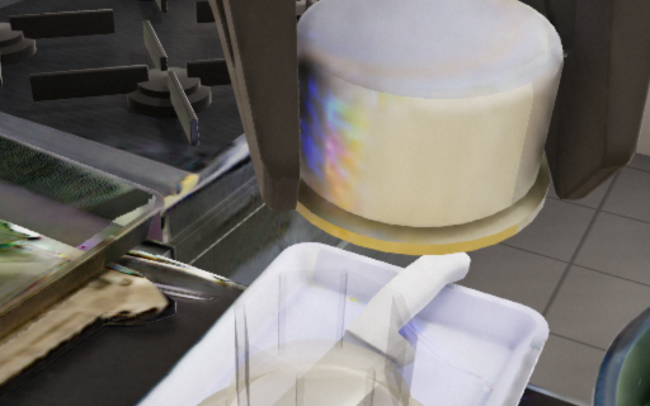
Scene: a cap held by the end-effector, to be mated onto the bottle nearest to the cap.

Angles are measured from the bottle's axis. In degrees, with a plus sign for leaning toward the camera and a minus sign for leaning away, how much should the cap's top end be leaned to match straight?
-6°
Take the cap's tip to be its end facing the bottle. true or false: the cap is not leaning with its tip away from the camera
false
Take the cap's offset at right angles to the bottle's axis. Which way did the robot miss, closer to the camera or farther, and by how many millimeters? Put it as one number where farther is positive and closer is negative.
+3.4 mm
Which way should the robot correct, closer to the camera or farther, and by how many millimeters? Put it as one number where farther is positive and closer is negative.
-3.4 mm
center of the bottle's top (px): x=324, y=318
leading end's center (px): x=411, y=171
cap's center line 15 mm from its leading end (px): x=424, y=57
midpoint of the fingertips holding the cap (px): x=440, y=188
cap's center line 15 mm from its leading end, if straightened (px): x=426, y=51
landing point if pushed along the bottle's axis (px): x=395, y=310
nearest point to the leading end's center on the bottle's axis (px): x=332, y=178
